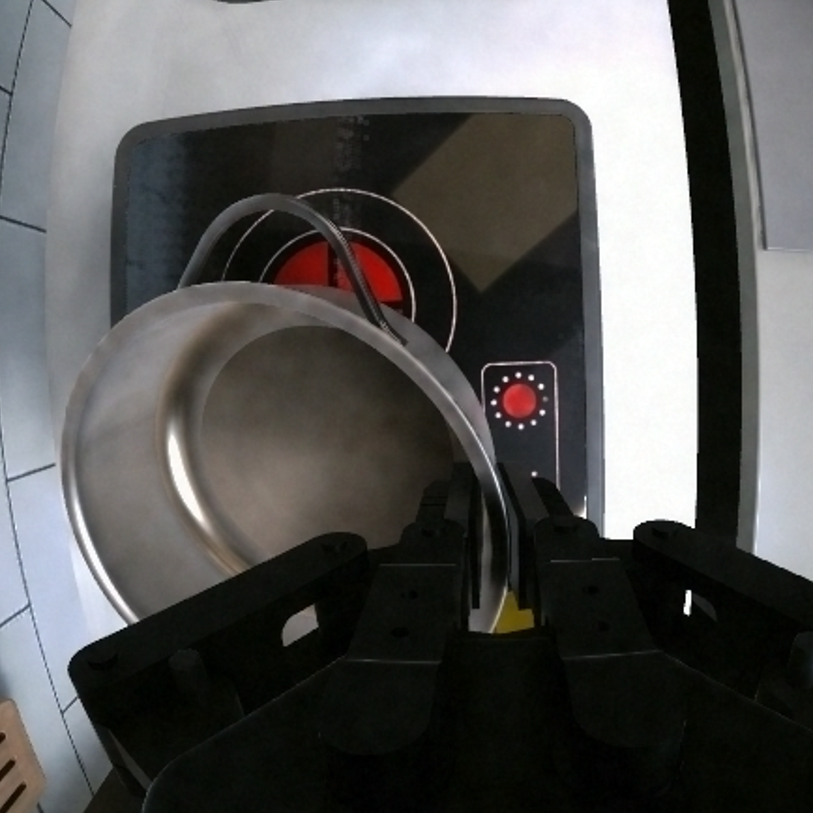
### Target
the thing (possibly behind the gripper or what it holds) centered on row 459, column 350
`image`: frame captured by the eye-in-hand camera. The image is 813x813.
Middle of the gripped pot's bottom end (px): [320, 459]
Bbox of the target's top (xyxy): [128, 114, 583, 743]
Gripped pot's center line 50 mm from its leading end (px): [257, 537]
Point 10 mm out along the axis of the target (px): [347, 464]
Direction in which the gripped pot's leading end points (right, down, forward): [0.05, -0.28, 0.96]
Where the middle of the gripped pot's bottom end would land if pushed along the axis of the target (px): [335, 441]
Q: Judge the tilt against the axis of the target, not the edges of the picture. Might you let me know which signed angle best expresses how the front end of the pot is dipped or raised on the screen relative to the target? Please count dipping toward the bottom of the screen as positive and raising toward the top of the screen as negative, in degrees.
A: -12°
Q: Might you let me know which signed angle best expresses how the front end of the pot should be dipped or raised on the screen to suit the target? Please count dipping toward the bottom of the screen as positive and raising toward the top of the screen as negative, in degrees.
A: +12°
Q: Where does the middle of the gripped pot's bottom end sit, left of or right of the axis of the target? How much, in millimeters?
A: Left, 5.4 mm
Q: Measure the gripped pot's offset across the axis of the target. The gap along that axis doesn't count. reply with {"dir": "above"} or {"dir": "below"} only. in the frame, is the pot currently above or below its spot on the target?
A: {"dir": "above"}
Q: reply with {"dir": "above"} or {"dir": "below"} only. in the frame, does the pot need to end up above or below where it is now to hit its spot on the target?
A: {"dir": "below"}
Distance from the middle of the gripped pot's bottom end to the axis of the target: 8.8 mm
